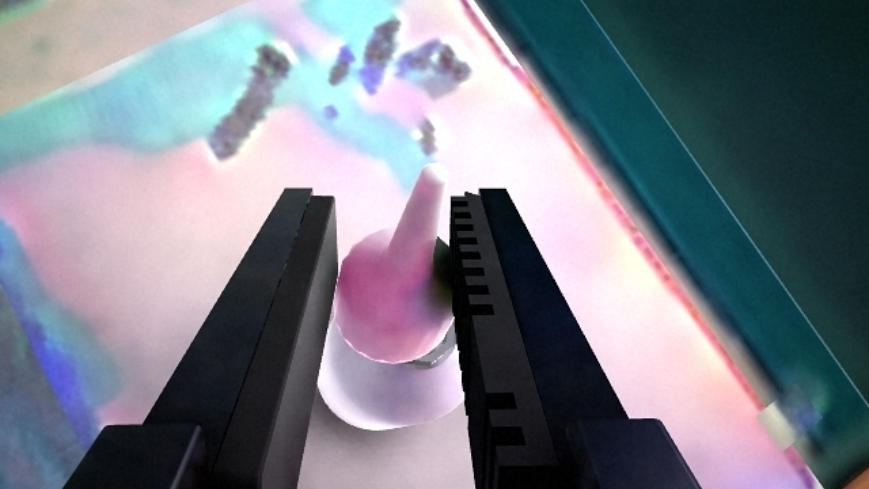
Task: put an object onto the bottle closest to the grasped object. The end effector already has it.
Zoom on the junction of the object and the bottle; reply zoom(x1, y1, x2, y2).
zoom(220, 90, 560, 430)
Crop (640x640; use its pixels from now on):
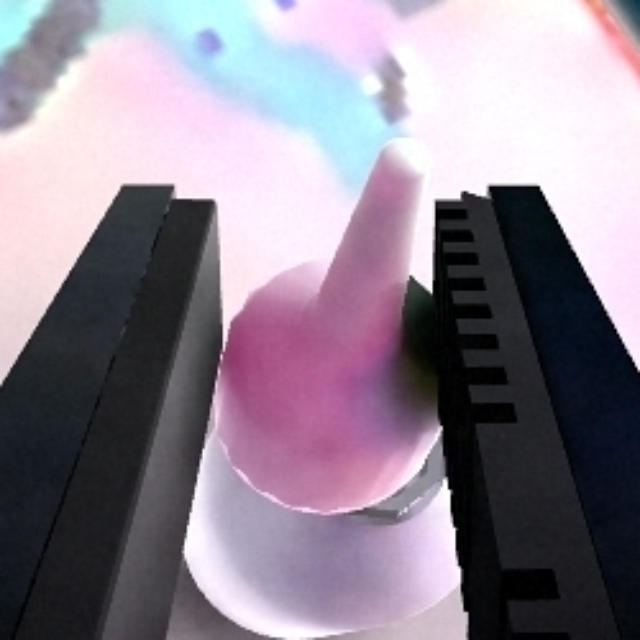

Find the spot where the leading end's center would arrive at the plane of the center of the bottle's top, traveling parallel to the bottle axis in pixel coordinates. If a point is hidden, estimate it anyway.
(302, 482)

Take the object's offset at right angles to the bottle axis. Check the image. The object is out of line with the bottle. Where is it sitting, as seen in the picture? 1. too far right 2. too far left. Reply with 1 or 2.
2

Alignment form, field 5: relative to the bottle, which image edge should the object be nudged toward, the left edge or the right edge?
Right edge

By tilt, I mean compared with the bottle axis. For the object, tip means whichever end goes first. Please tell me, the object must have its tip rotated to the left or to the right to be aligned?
To the right.

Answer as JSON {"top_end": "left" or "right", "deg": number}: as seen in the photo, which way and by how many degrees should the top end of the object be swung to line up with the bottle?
{"top_end": "left", "deg": 3}

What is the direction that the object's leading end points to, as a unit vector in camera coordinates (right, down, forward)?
[-0.16, 0.47, 0.87]

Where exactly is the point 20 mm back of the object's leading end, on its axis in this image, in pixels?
(360, 285)

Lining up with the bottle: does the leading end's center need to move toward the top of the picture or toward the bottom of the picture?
up

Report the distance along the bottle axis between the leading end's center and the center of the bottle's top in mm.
Hard to tell from nearly end-on: roughly 30 to 45 mm. A side view would settle it.

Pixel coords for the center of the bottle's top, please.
(382, 449)

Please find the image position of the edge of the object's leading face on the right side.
(434, 417)

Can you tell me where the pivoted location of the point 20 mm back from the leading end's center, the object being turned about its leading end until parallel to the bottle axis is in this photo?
(344, 347)

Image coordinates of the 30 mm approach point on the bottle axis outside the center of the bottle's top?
(421, 383)

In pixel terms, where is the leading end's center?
(324, 412)

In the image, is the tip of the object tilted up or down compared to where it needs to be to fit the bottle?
down

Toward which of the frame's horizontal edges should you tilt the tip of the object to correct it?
Toward the top edge
